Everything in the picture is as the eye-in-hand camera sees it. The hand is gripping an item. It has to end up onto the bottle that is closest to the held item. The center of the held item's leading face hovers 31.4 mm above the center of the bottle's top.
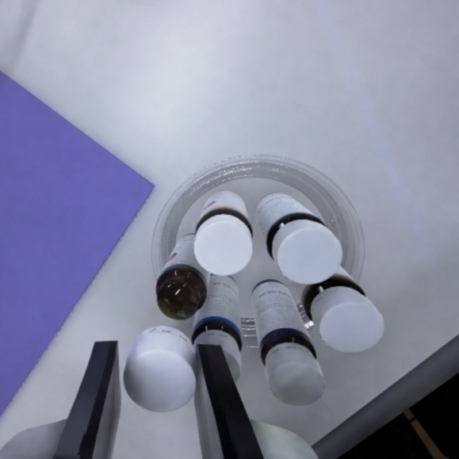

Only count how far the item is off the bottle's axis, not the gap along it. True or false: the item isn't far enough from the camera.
False
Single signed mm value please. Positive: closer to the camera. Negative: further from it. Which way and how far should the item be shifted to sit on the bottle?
1.8
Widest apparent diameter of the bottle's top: 43 px
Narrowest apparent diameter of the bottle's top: 37 px
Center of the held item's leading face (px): [162, 353]
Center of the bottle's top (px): [177, 301]
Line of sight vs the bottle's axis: 30.4 degrees
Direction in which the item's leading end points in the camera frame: [0.07, -0.25, 0.97]
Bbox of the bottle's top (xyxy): [156, 282, 198, 320]
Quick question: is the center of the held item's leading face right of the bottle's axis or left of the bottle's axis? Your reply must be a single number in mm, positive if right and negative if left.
+0.7
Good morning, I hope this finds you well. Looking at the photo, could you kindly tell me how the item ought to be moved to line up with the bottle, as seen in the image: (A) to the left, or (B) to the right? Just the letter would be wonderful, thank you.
A
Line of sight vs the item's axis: 35.9 degrees
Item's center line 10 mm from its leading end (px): [160, 374]
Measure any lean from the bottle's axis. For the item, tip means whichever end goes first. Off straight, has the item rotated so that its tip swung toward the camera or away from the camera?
Away from the camera
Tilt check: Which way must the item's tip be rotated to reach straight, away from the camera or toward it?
The tip must be rotated 4.8° toward the camera.
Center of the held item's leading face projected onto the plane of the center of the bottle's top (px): [178, 305]
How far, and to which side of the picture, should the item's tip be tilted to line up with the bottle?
6.7° to the right
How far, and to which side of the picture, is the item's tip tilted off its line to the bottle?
6.7° to the left
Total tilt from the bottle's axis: 8.3 degrees
